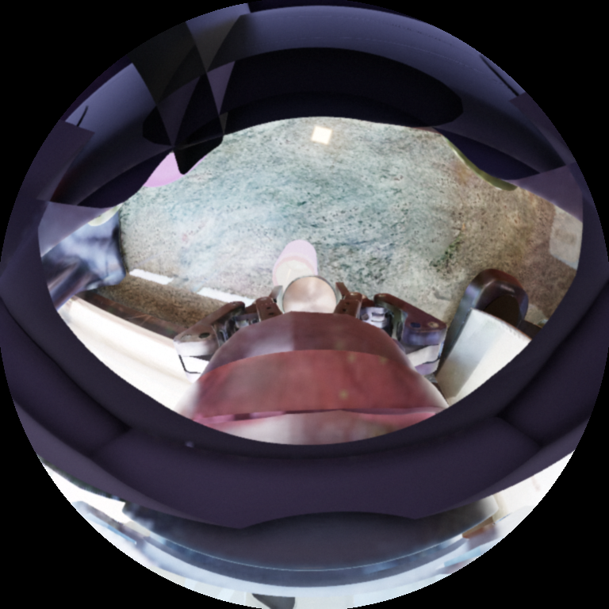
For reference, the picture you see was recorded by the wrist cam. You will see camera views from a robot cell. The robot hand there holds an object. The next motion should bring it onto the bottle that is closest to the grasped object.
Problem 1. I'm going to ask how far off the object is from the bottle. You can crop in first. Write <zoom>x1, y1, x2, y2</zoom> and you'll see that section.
<zoom>220, 210, 370, 360</zoom>
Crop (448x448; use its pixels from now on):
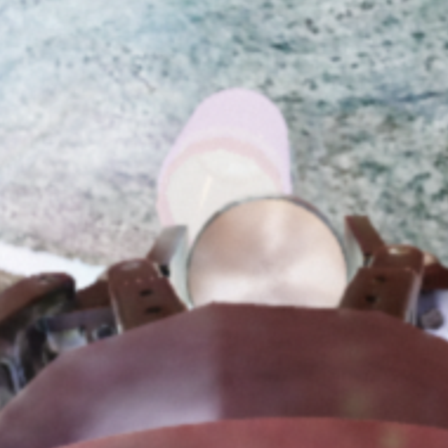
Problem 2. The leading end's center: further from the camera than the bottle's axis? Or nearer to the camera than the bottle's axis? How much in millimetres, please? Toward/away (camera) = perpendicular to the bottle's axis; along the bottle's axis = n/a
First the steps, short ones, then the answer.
Leading end at [268, 269], bottle at [220, 208]
Gap along the axis ≈ 12.7 mm
Pushed straight on, it lands at [268, 251]
Its miss has a component of 36.3 px further from the camera
Scale that way ≈ 3.08 px/mm
Offset = 36.3 / 3.08 = 11.8 mm
=> 11.8 mm further
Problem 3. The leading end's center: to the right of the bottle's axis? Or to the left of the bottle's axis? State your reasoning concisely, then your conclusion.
Leading end at [268, 269], bottle at [220, 208]
Gap along the axis ≈ 12.7 mm
Pushed straight on, it lands at [268, 251]
Its miss has a component of 53.8 px to the right
Scale that way ≈ 3.31 px/mm
Offset = 53.8 / 3.31 = 16.3 mm
=> right
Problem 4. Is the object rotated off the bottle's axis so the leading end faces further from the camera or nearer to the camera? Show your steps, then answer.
If it were straight, the object would be seen about 26° from end-on
It's seen about 11° from end-on
Its tail end leans 26 - 11 = 15° nearer to the camera, so its leading end points further from the camera
=> further
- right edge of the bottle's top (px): [284, 216]
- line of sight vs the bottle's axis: 21°
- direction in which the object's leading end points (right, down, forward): [0.04, -0.21, 0.98]
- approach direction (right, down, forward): [0.04, -0.45, 0.89]
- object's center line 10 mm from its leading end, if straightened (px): [267, 285]
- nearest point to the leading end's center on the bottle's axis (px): [216, 224]
